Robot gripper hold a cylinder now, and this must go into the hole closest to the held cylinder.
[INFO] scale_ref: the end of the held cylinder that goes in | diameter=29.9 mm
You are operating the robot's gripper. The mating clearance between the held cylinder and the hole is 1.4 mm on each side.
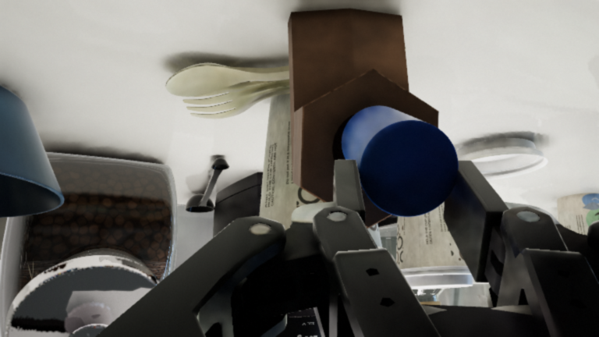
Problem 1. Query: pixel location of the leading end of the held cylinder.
[377, 141]
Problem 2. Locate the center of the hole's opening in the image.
[370, 148]
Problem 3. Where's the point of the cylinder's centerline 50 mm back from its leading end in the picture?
[402, 164]
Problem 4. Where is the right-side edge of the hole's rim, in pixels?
[408, 148]
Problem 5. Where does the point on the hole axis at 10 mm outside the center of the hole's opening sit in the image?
[376, 148]
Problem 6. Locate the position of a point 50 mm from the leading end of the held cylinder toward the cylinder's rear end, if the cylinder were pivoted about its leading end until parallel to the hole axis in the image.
[417, 140]
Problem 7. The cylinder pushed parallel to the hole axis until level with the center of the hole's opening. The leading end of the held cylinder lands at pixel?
[374, 142]
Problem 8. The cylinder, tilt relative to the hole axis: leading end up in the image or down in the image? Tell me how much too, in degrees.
up, 9°
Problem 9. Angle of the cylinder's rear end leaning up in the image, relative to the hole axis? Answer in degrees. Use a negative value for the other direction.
-9
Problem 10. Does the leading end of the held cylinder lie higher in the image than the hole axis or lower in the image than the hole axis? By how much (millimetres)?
higher, 2.9 mm
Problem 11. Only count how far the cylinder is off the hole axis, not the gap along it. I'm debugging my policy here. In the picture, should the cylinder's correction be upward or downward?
Downward
